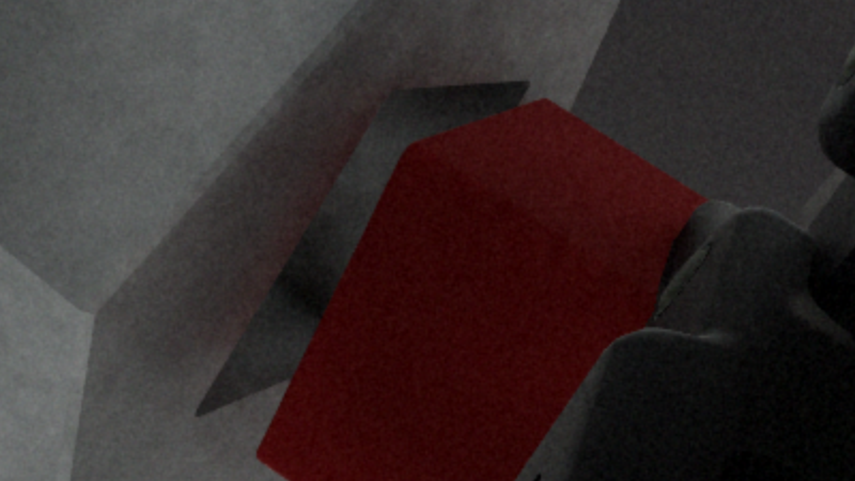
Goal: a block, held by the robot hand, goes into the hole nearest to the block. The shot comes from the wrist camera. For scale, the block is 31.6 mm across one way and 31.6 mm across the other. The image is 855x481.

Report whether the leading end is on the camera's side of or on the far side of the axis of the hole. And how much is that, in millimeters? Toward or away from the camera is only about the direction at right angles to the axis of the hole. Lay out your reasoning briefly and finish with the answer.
Leading end at (407, 268), hole at (373, 238)
Gap along the axis ≈ 5.2 mm
Pushed straight in, it lands at (361, 232)
Its miss has a component of 12.9 px towards the camera
Scale that way ≈ 3.12 px/mm
Offset = 12.9 / 3.12 = 4.1 mm
Answer: Camera's side, 4.1 mm
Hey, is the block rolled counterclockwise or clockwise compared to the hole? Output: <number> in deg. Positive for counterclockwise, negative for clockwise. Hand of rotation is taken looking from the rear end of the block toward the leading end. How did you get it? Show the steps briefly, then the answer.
Across its leading end, its midline runs from (336, 407) to (484, 115)
Matched to the hole, that would run from (330, 411) to (489, 114)
So it's rolled about 5° counterclockwise
Answer: 5
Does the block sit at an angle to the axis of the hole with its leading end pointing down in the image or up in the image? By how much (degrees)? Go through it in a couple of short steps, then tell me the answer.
Leading end at (407, 268)
10 mm back along its center line: (499, 329)
If it were straight, that would be at (494, 336)
The difference has a component of 8.8 px up in the image
At about 11.38 px/mm, that's 8.8 / 11.38 = 0.8 mm
Its rear end leans asin(0.8 / 10) = 5° that way, so its leading end points down in the image
Answer: Down, 5°
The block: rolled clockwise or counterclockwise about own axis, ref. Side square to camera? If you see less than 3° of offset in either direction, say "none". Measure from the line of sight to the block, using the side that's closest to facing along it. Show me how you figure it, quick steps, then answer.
Across its leading end, its midline runs from (336, 407) to (484, 115)
Square to the camera, that would run from (308, 416) to (505, 119)
So it's rolled about 24° counterclockwise
Answer: Counterclockwise
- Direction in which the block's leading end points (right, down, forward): [-0.83, -0.54, 0.15]
